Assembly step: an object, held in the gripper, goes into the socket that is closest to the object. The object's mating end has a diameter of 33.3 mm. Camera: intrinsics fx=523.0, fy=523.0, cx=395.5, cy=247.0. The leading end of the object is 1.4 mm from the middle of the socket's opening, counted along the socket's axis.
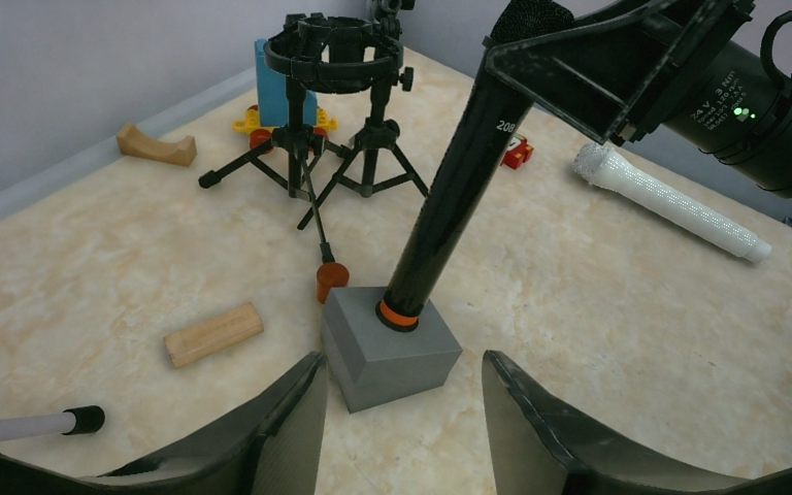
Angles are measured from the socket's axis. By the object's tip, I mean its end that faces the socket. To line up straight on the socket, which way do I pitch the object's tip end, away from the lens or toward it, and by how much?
Away from the lens, 4°
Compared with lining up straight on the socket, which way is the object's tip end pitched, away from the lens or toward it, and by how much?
Toward the lens, 4°
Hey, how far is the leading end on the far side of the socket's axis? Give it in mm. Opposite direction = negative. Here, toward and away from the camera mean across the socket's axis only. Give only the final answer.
+2
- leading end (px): (397, 312)
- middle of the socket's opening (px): (397, 315)
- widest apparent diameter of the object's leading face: 39 px
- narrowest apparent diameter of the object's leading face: 22 px
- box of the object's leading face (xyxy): [379, 300, 415, 326]
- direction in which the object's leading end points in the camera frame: [-0.36, 0.81, 0.47]
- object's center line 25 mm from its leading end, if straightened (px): (409, 290)
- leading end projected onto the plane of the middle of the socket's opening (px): (397, 314)
